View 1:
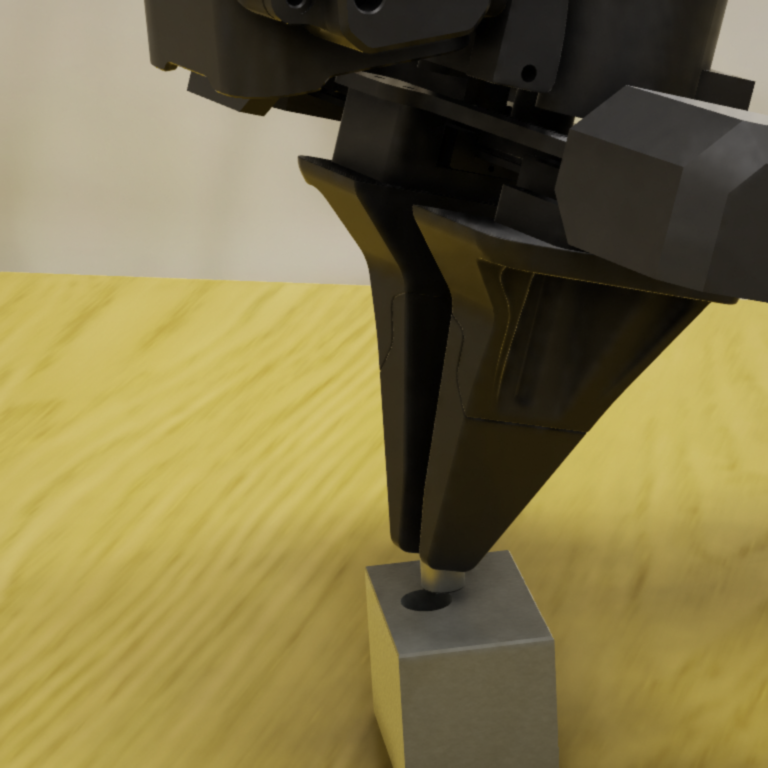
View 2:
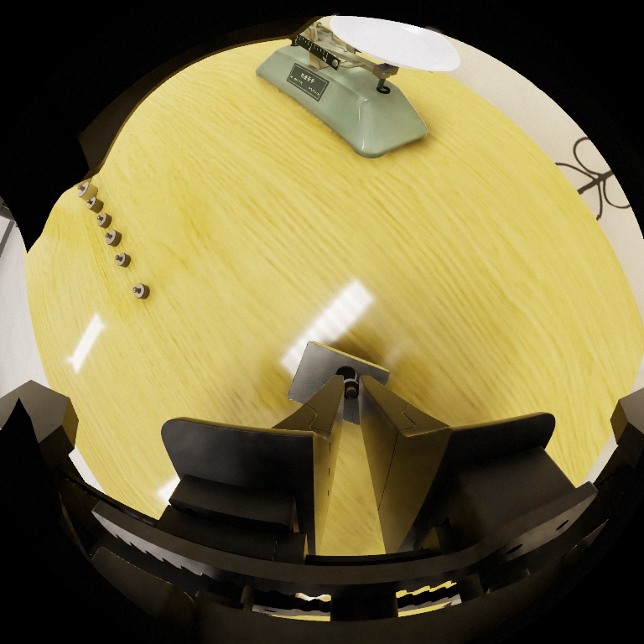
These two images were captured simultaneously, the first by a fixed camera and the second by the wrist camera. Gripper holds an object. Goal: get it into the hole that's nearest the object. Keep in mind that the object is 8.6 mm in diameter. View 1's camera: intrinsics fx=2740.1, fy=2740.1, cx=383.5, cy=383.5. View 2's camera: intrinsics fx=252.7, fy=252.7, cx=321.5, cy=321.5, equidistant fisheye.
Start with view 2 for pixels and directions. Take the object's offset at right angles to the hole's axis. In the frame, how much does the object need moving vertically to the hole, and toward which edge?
5 mm, toward the top edge
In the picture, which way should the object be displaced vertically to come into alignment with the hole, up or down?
Up
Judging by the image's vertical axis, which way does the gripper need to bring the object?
Up
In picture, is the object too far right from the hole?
Yes
